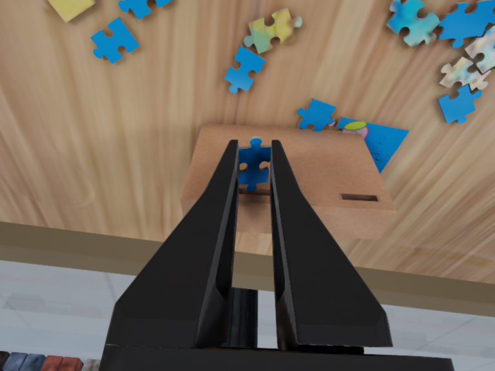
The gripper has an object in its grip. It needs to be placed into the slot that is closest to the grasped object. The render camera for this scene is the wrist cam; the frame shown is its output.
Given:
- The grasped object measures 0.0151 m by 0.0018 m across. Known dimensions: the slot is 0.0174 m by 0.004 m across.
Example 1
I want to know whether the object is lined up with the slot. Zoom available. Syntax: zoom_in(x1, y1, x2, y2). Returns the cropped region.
zoom_in(200, 120, 300, 220)
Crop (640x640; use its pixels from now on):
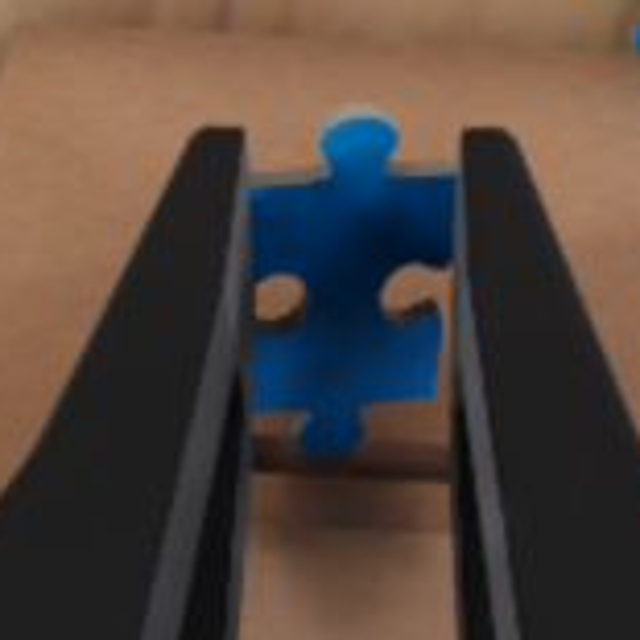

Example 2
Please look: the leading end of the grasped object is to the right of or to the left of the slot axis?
Left

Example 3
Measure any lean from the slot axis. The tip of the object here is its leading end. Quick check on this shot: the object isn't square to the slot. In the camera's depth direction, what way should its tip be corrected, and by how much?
Away from the camera, 2°

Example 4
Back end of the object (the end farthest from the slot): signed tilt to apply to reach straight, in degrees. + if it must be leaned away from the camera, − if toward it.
-2°

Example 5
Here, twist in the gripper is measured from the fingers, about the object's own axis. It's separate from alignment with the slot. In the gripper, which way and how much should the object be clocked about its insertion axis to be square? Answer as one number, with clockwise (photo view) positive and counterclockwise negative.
14°

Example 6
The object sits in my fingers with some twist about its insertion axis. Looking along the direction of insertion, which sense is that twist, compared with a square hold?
Counterclockwise

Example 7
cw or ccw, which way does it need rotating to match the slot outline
cw

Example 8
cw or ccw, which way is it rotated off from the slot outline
ccw
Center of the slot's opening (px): (361,459)
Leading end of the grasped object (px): (327,447)
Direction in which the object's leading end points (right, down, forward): [-0.06, 0.74, 0.67]
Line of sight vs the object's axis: 47°
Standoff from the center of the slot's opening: 1 mm
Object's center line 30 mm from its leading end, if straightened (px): (350,117)
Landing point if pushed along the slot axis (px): (326,457)
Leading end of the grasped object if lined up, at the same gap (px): (362,449)
